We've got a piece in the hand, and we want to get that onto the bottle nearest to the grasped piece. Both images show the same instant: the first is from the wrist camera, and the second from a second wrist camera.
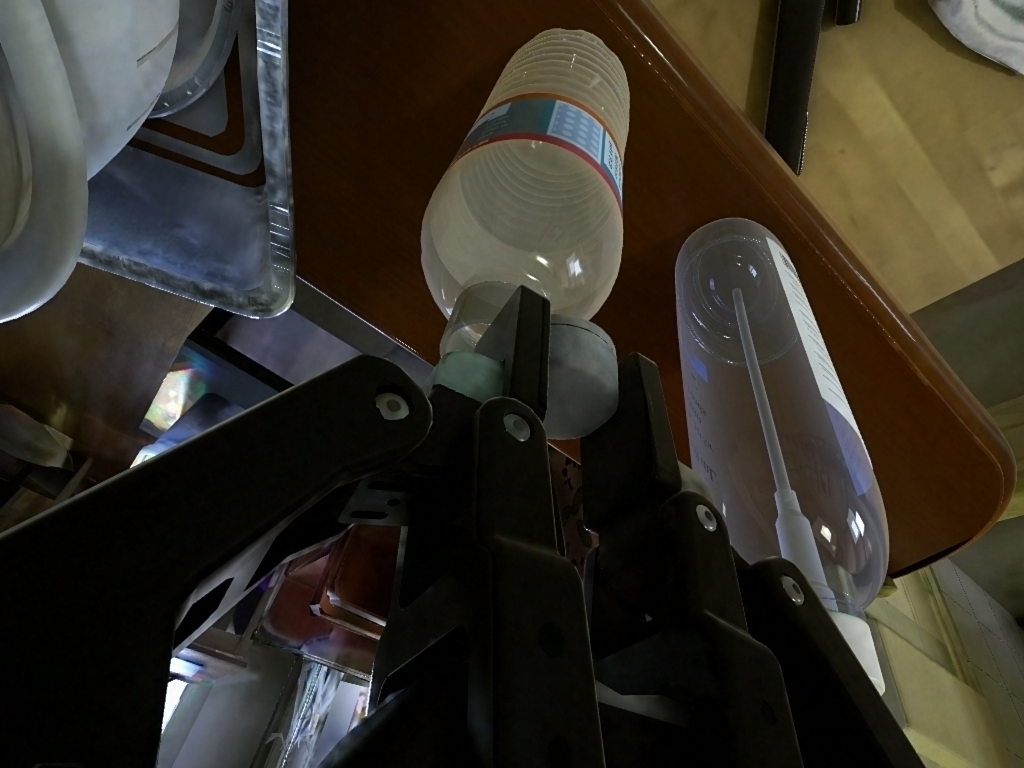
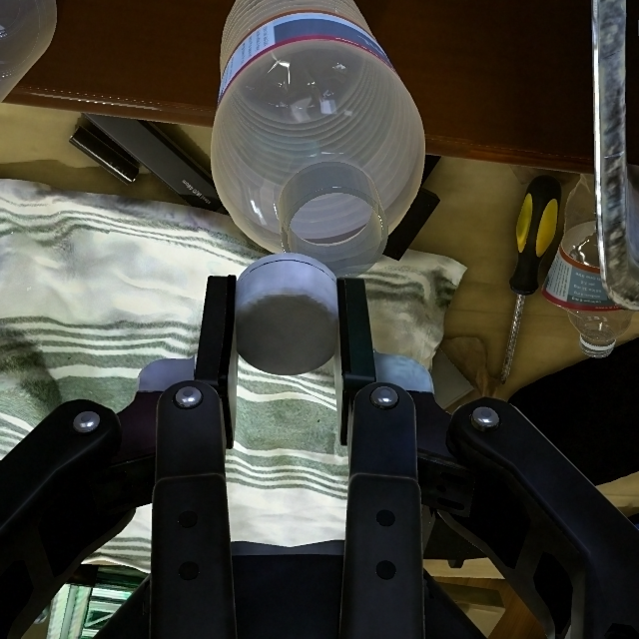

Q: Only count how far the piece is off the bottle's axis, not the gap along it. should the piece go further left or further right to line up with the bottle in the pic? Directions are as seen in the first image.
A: further left
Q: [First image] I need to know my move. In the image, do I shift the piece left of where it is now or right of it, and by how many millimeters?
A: Left of it, 16.5 mm
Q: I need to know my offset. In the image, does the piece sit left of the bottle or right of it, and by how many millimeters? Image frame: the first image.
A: Right of it, 16.5 mm
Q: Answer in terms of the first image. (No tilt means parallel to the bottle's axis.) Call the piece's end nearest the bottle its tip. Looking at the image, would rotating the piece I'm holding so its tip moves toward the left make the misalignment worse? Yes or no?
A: Yes
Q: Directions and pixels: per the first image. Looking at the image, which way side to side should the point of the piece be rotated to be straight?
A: Right
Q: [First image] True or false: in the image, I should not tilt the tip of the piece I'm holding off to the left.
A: True
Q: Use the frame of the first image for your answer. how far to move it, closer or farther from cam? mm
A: farther, 8.9 mm
